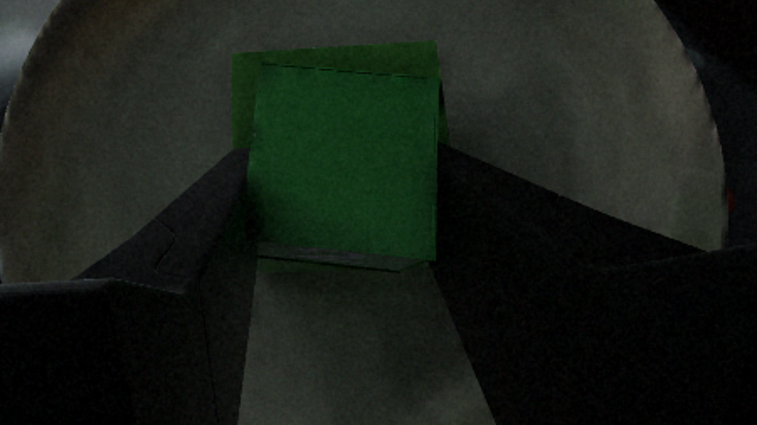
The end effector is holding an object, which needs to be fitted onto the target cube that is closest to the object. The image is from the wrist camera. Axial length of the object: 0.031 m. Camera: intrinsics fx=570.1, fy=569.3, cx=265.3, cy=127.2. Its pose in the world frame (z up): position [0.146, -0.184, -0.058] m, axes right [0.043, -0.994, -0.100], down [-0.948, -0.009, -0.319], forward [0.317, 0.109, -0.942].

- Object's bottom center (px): (329, 192)
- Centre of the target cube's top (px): (339, 142)
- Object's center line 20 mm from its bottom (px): (338, 170)
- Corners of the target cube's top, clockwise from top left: (231, 52), (437, 38), (464, 249), (232, 256)
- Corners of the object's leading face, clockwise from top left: (266, 118), (404, 131), (399, 273), (250, 257)
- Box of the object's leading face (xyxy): [250, 118, 404, 273]
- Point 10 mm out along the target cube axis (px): (340, 129)
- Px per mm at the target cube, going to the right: 4.4
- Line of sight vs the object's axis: 12°
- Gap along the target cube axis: 3.6 mm
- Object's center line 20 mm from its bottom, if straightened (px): (330, 169)
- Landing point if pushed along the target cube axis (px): (329, 195)

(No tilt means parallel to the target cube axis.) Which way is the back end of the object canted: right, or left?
It's canted right.

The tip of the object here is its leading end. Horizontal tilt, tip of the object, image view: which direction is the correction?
Right

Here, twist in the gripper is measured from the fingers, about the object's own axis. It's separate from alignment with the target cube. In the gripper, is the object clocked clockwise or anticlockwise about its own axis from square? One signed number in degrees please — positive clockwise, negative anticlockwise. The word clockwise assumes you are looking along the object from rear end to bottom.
9

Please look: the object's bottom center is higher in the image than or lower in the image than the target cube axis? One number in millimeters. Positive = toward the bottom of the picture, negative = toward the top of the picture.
12.2

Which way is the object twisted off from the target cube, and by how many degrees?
Clockwise, 8°

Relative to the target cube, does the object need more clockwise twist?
No.

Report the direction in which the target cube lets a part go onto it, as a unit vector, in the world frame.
[0.00, 0.00, -1.00]

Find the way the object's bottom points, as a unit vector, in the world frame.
[0.01, 0.07, -1.00]

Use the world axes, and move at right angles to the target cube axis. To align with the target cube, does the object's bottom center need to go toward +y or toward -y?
-y

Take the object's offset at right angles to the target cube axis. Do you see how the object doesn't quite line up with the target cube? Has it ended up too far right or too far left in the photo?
It's ended up too far left.

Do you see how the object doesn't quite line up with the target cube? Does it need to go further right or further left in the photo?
It needs to go further right.

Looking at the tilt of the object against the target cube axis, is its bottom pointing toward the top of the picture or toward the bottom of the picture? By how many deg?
Up, 1°

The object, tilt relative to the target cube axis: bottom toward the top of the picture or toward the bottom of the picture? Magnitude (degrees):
Up, 1°
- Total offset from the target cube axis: 12.5 mm
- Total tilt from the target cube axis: 4°
